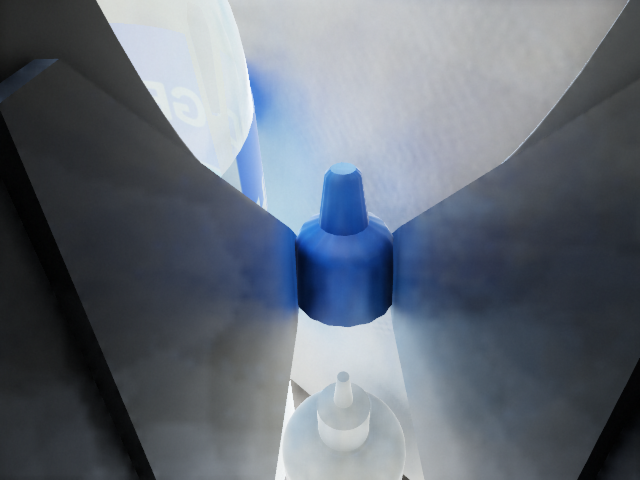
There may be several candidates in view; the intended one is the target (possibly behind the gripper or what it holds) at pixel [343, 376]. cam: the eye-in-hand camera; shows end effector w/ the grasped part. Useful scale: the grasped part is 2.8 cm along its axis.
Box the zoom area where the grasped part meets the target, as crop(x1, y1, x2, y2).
crop(230, 120, 500, 390)
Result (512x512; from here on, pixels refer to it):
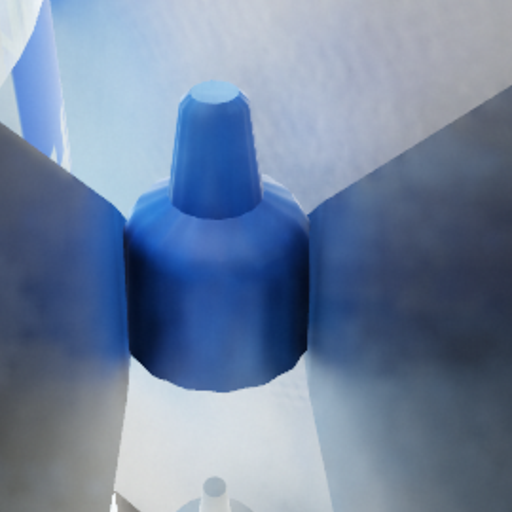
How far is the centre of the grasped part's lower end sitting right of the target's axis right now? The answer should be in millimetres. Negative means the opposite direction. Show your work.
Lower end at (217, 325), target at (214, 486)
Gap along the axis ≈ 31.9 mm
Pushed straight on, it lands at (217, 485)
Its miss has a component of 3.1 px right
Scale that way ≈ 7.79 px/mm
Offset = 3.1 / 7.79 = 0.4 mm
So: +0.4
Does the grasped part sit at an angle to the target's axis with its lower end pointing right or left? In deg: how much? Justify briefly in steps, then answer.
Lower end at (217, 325)
20 mm back along its center line: (215, 166)
If it were straight, that would be at (217, 186)
The difference has a component of 2.1 px left
At about 10.67 px/mm, that's 2.1 / 10.67 = 0.2 mm
Its top leans asin(0.2 / 20) = 1° that way, so its lower end points right
So: Right, 1°
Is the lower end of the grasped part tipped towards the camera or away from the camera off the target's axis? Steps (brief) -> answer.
If it were straight, the grasped part would be seen about 40° from end-on
It's seen about 49° from end-on
Its top leans 49 - 40 = 9° away from the camera, so its lower end points towards the camera
So: Towards
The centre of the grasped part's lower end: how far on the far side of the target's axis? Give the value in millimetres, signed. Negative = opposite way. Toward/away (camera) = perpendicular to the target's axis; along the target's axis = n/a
+0.2
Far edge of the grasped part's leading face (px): (217, 267)
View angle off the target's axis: 31°
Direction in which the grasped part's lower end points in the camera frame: [0.04, 0.81, 0.58]
